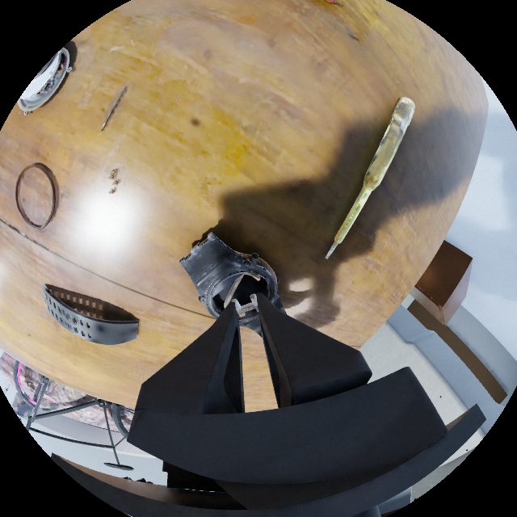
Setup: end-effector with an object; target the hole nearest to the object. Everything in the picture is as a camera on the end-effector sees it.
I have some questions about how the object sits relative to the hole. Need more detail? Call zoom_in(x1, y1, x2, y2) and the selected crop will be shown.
zoom_in(190, 250, 310, 370)
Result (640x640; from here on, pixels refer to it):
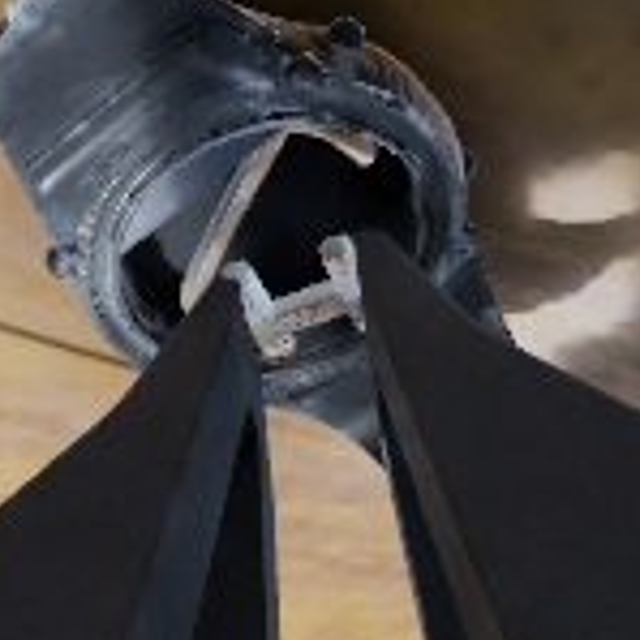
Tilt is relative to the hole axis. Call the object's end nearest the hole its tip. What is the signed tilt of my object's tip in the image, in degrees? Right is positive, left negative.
9°
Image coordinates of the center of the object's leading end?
(305, 287)
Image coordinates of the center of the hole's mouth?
(279, 260)
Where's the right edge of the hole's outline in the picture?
(429, 207)
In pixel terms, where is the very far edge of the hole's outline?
(316, 360)
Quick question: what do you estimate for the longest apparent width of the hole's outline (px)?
319 px
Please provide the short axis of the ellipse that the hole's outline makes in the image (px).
235 px
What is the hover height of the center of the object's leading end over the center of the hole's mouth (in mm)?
5.3 mm
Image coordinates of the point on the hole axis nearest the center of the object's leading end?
(290, 291)
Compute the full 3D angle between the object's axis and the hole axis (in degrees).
10 deg
